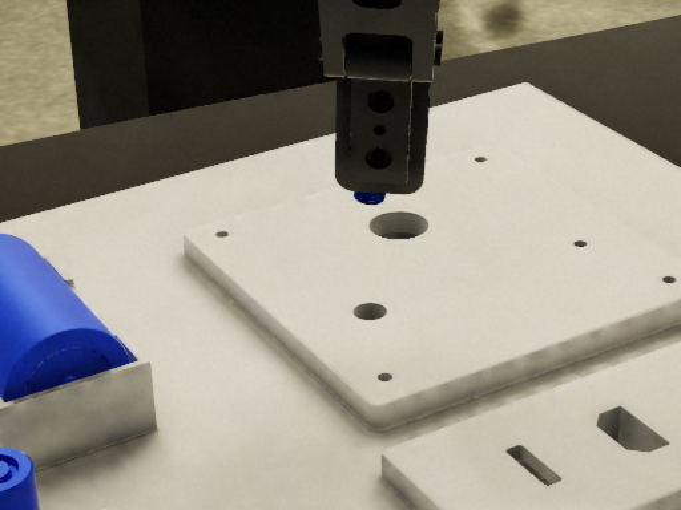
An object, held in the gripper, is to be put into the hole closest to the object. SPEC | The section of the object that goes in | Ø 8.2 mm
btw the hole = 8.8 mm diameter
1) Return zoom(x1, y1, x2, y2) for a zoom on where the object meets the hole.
zoom(270, 150, 480, 360)
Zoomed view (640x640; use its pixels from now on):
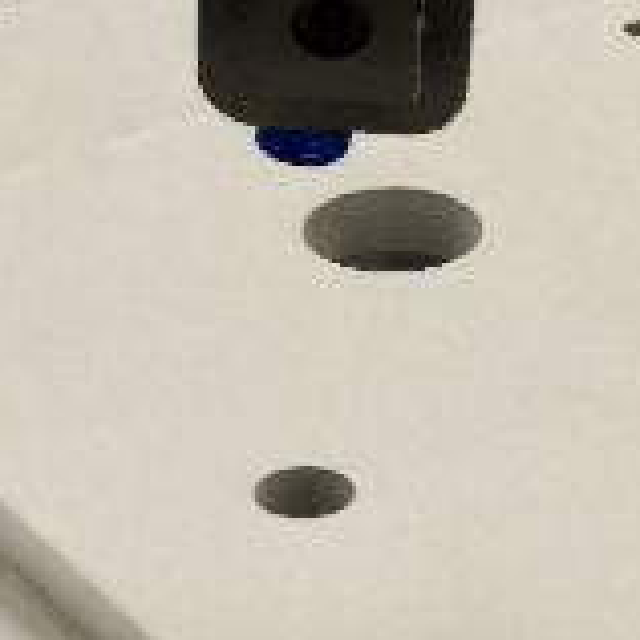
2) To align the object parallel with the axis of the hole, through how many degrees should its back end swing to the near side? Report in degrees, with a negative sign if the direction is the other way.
-7
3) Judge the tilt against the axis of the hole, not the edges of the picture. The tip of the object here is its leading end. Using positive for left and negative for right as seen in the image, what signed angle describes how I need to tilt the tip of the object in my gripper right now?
-10°
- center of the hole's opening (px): [304, 491]
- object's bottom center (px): [302, 141]
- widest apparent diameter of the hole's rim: 102 px
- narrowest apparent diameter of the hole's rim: 52 px
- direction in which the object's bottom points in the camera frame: [-0.14, 0.80, 0.58]
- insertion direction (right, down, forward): [0.03, 0.88, 0.48]
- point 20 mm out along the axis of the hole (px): [300, 289]
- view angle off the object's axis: 56°
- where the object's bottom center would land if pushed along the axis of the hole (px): [310, 486]
